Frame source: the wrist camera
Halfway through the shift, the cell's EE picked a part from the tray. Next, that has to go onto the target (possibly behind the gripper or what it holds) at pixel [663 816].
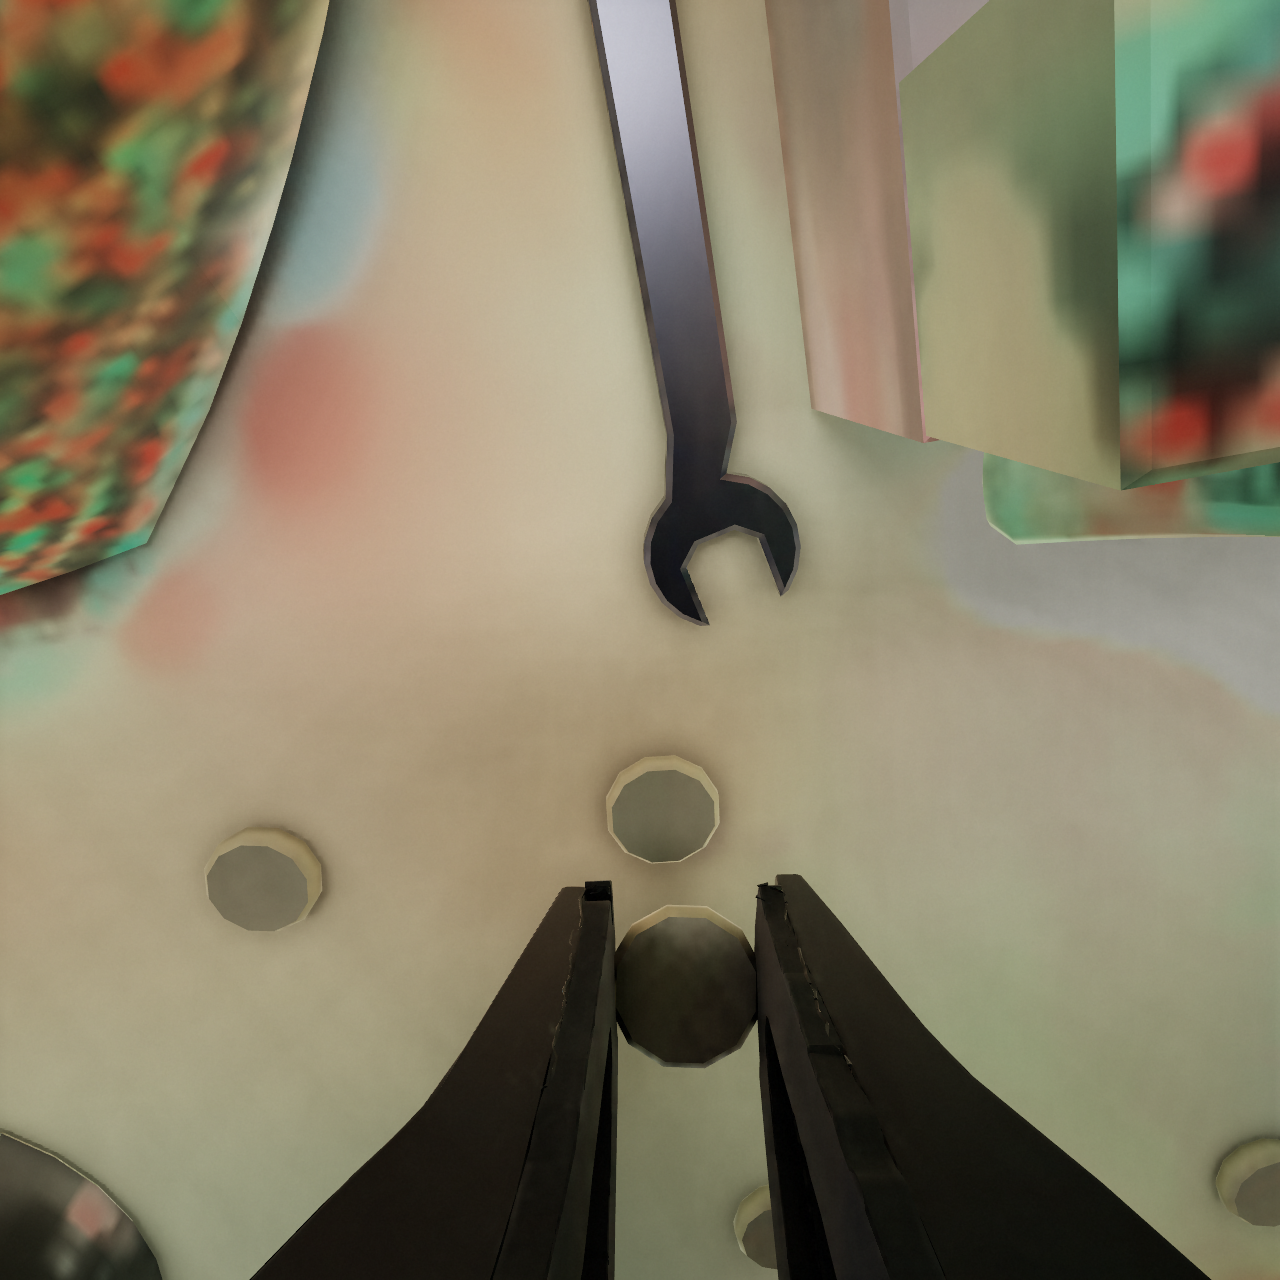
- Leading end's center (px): (684, 979)
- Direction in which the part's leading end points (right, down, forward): [0.02, 0.13, 0.99]
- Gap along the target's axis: 32 mm
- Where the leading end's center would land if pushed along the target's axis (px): (666, 829)
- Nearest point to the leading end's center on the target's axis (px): (680, 963)
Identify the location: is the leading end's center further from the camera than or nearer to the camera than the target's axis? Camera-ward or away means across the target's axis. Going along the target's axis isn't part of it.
Further
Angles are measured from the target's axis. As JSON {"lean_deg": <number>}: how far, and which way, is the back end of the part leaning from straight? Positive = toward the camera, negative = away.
{"lean_deg": 26}
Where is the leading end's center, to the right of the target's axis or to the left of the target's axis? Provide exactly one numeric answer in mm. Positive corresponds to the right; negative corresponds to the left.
0
